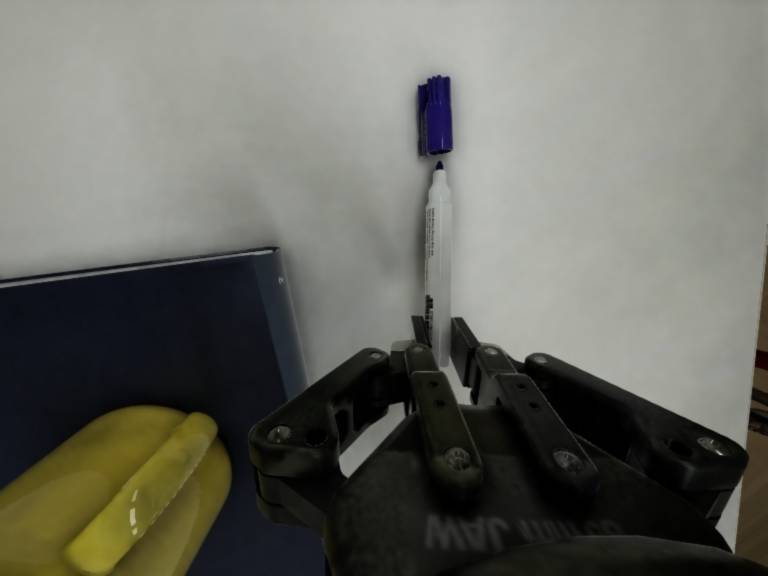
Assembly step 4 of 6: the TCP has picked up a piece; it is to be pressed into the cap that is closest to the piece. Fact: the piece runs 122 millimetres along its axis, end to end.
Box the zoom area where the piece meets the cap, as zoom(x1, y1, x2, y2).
zoom(400, 100, 500, 200)
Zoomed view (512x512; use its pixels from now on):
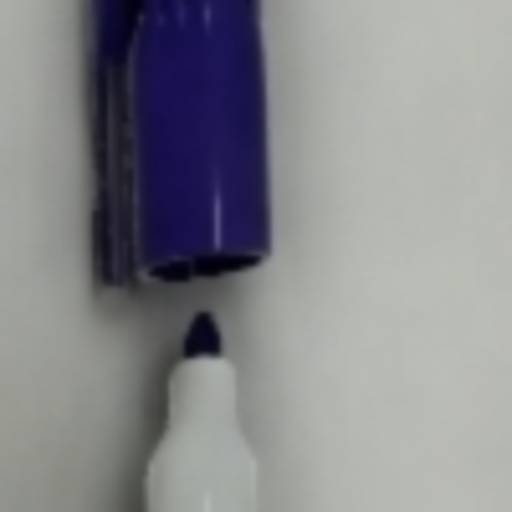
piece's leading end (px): [203, 312]
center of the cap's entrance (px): [204, 266]
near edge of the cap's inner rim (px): [203, 255]
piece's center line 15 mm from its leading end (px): [201, 432]
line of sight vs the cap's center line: 79.6°
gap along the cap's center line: 5.0 mm
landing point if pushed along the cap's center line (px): [201, 267]
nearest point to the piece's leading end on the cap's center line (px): [205, 312]

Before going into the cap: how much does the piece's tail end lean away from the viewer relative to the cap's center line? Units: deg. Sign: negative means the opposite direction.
-22.0

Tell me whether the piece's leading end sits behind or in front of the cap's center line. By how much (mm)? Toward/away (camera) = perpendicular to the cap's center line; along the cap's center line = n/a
Hard to tell from this view: somewhere between 4.0 mm in front and 9.0 mm behind. I'd look again from closer, or from another side.
